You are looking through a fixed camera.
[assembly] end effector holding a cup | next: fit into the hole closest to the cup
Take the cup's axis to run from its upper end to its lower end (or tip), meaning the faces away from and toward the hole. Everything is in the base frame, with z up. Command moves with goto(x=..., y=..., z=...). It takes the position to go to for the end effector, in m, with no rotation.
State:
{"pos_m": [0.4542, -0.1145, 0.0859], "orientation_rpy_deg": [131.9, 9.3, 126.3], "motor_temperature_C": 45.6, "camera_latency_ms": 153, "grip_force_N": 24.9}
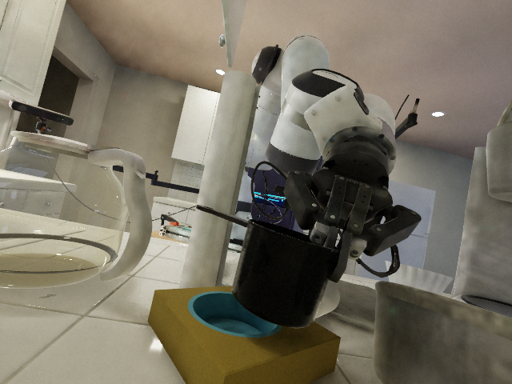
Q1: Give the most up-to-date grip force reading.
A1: 24.9 N
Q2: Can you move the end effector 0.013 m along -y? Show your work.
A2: Now at [0.4542, -0.1145, 0.0859]
Move by [0.0000, -0.0130, 0.0000]
x: 0.4542 + 0.0000 = 0.4542
y: -0.1145 - 0.0130 = -0.1275
z: 0.0859 + 0.0000 = 0.0859
So: goto(x=0.4542, y=-0.1275, z=0.0859)
